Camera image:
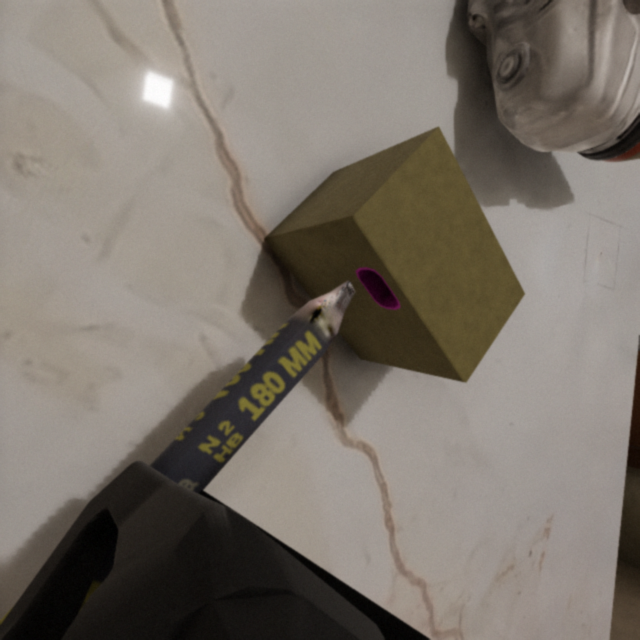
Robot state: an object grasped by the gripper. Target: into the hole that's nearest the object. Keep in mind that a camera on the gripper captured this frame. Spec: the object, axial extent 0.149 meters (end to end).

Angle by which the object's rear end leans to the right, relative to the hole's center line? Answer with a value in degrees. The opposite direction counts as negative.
-1

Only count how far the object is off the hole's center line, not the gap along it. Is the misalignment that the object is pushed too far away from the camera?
No
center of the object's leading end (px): (351, 286)
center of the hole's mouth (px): (377, 289)
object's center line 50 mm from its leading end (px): (223, 426)
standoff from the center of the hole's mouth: 11 mm
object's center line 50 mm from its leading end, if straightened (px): (226, 428)
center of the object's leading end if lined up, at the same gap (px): (356, 314)
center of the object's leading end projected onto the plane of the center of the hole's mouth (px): (375, 259)
